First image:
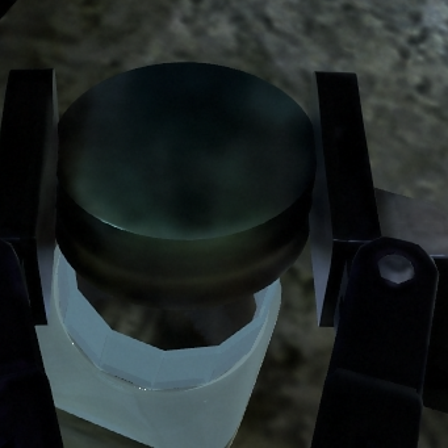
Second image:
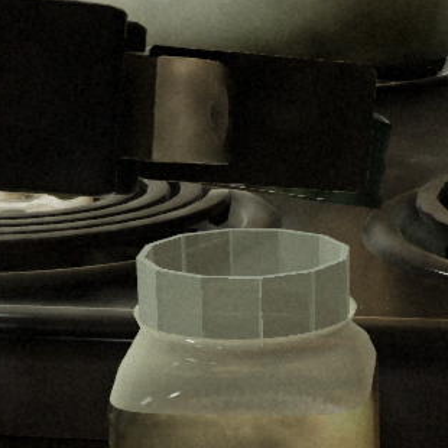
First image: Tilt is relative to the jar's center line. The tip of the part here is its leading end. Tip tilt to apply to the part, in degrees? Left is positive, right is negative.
+12.2°
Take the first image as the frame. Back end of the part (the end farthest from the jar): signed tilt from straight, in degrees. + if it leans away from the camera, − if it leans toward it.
9.1°
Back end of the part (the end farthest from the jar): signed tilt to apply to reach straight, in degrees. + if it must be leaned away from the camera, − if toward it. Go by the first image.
-9.1°
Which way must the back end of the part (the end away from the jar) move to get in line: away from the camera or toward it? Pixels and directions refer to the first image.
Toward it
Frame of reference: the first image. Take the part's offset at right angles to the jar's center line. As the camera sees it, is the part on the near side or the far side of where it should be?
the far side
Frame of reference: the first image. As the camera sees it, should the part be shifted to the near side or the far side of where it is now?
the near side
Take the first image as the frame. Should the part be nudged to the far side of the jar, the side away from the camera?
No
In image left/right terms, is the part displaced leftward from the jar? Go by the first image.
Yes
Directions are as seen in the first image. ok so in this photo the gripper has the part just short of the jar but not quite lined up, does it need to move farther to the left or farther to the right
farther to the right
